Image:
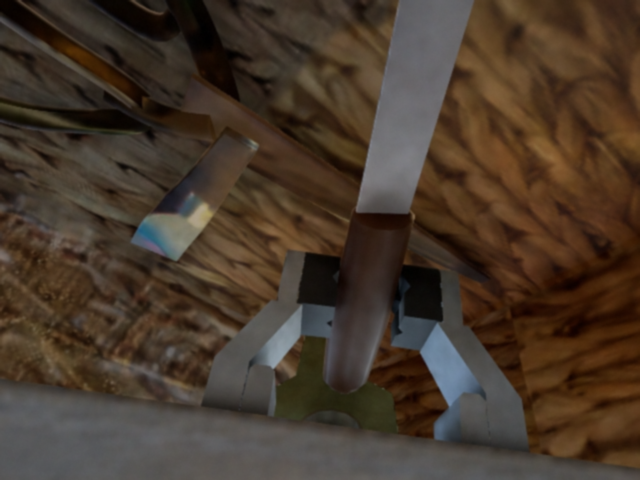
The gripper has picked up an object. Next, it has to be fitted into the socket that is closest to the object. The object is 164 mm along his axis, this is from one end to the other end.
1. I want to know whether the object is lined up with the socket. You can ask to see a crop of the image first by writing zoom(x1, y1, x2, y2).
zoom(190, 220, 450, 480)
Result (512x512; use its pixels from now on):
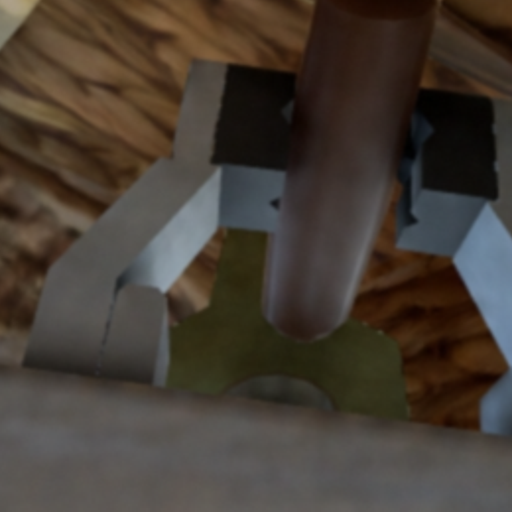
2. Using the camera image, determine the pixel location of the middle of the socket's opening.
(276, 415)
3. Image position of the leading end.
(304, 317)
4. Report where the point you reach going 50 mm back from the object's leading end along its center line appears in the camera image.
(341, 163)
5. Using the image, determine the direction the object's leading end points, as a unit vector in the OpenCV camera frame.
[-0.07, 0.68, 0.73]
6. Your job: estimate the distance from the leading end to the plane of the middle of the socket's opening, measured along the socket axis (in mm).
17 mm
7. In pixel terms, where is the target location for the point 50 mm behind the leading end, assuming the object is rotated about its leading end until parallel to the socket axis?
(343, 162)
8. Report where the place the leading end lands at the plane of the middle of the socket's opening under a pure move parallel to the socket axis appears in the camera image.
(294, 354)
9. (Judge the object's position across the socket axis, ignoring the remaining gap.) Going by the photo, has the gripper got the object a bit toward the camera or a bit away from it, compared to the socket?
A bit away from the camera, 13 mm.
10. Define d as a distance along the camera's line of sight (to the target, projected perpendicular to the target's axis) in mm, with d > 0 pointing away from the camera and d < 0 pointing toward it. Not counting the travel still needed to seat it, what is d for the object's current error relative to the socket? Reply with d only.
13
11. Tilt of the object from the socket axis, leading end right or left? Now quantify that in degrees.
0°
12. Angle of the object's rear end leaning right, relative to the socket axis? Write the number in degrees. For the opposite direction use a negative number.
0
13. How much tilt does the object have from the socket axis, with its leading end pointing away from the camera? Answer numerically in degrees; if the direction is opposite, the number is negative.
0
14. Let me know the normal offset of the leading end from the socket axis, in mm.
13 mm
